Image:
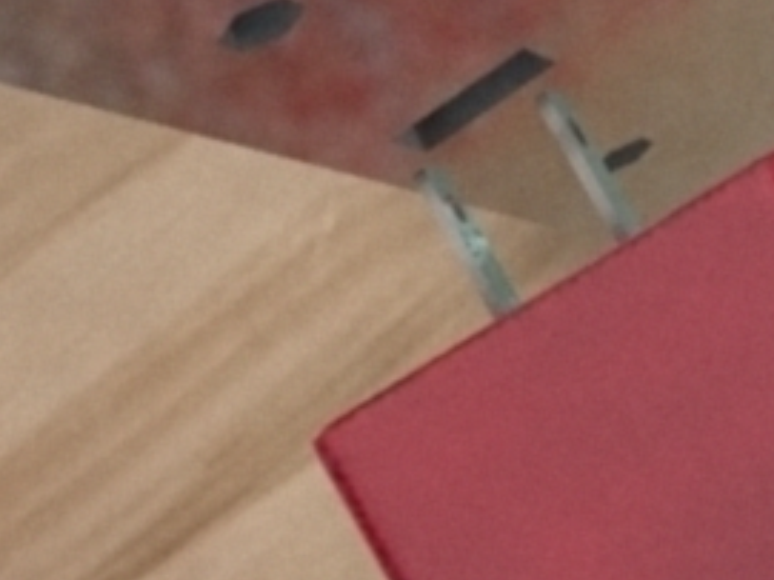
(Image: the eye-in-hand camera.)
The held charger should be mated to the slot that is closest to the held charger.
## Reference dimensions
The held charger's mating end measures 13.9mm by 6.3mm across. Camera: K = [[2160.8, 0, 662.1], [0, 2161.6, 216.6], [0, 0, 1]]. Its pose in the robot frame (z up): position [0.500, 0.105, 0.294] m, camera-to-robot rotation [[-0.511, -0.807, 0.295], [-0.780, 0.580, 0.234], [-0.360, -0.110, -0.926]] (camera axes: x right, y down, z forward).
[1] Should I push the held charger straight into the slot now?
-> Not yet. Swing the held charger's back end 2° left and 10° closer to the camera, pivoting on its leading end. Turn it 4° counterclockwise, as seen from its back end. Then guide it straight in.
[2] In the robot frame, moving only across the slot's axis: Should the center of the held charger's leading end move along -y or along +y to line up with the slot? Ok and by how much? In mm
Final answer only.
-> 0 mm
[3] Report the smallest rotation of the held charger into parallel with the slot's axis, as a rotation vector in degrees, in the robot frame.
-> [1, 10, 1]
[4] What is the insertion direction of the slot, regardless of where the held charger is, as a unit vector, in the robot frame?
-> [1.00, -0.06, 0.00]
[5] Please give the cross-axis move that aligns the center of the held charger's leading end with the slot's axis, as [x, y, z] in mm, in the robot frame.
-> [0.0, -0.1, -0.5]
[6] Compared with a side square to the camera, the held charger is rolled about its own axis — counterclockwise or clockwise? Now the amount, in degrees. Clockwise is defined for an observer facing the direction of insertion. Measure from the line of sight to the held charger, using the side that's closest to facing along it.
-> counterclockwise, 14°
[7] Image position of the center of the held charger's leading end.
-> (486, 131)
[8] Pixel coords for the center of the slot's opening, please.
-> (473, 102)
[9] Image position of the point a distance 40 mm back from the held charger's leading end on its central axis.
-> (719, 533)
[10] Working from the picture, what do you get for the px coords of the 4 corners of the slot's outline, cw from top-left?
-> (388, 141), (523, 47), (557, 62), (426, 153)
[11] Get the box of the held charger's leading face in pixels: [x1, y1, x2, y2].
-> [409, 87, 562, 174]
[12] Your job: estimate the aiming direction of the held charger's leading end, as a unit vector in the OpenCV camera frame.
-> [-0.50, -0.86, 0.12]
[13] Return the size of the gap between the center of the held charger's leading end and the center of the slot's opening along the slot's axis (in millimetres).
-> 3 mm
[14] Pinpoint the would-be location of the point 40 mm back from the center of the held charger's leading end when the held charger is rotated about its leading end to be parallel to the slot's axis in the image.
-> (702, 537)
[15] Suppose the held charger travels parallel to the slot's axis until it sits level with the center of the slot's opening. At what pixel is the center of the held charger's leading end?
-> (470, 101)
